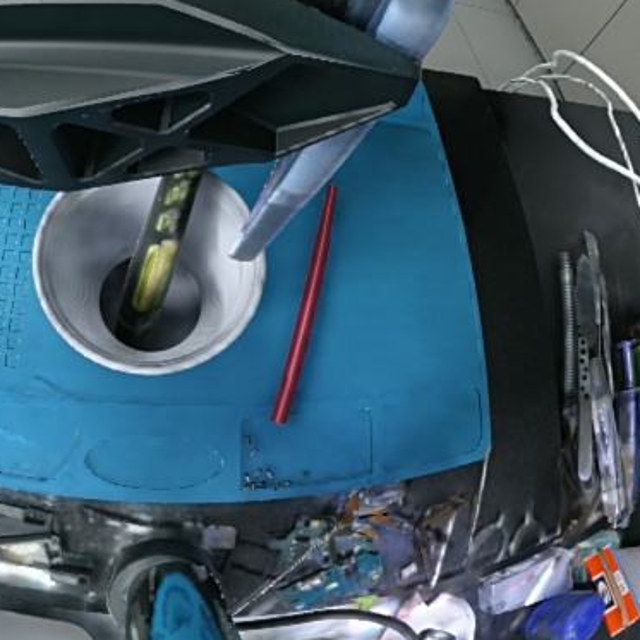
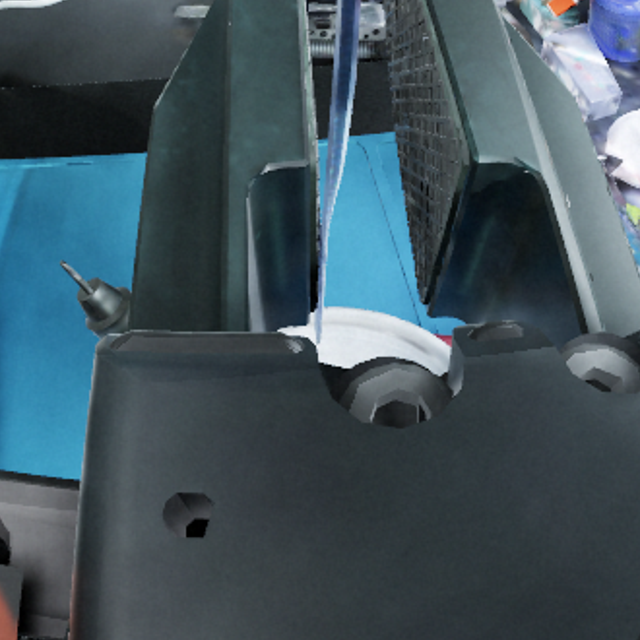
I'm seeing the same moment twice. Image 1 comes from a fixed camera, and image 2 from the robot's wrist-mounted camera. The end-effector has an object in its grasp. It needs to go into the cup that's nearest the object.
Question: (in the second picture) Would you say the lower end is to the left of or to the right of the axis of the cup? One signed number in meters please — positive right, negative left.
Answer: -0.004

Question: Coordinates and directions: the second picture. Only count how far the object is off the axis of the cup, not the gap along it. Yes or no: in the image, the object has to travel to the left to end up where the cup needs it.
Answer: No

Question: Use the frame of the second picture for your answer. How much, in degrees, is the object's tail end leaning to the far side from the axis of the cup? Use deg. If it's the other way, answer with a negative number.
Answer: 1

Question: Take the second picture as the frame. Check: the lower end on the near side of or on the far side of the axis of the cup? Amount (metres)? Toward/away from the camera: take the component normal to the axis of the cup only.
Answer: Far side, 0.027 m

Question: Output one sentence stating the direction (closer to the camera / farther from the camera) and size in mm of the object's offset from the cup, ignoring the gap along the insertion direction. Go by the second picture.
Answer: The object is 27 mm farther from the camera.
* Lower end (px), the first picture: (241, 259)
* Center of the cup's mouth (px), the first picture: (149, 254)
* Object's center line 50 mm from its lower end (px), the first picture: (292, 182)
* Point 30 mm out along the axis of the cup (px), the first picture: (150, 213)
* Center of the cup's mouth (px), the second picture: (334, 439)
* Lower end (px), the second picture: (318, 330)
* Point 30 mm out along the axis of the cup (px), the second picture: (339, 370)
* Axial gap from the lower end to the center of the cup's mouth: 0.002 m
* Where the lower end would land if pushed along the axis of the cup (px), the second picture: (318, 334)
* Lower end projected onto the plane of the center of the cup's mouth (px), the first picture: (240, 261)
